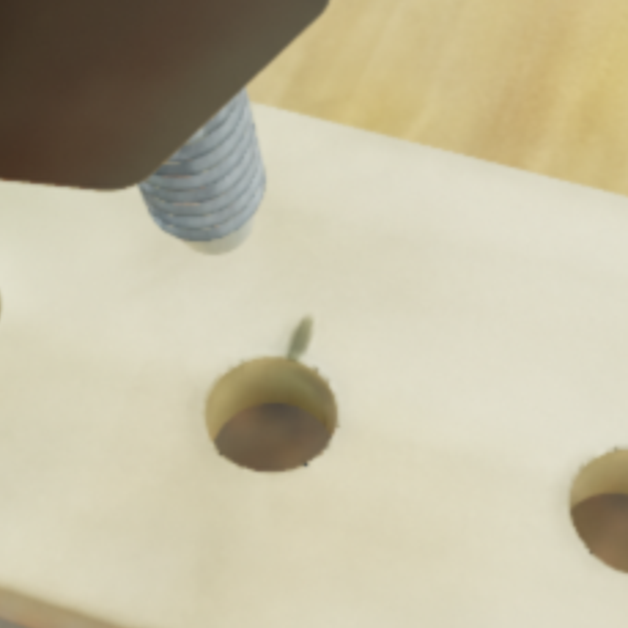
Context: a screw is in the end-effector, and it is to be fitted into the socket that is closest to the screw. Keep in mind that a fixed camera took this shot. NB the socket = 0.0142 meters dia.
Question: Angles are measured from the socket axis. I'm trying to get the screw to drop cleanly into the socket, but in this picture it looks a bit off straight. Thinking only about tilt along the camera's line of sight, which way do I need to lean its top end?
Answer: Away from the camera

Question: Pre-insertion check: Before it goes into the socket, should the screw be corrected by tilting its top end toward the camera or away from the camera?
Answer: Its top end should be tilted 12° away from the camera.

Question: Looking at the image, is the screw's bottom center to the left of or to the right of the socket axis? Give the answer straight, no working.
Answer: left

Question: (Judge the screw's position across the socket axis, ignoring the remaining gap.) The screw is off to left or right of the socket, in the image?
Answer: Left

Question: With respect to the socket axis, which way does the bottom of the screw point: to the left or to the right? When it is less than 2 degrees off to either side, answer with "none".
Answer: right

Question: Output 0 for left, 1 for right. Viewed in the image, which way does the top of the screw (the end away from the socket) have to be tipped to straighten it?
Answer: 1

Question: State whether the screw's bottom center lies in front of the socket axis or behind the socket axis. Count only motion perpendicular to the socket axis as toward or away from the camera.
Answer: behind

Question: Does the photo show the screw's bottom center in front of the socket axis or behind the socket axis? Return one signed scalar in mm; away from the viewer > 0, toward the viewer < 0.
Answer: 4.0
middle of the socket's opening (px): (271, 411)
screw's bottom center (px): (216, 222)
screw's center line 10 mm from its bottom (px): (200, 172)
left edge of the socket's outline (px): (204, 416)
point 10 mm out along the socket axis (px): (269, 361)
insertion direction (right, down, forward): [-0.02, 0.64, 0.77]
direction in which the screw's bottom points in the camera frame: [0.05, 0.45, 0.89]
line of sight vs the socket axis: 31 degrees
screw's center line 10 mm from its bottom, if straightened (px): (210, 151)
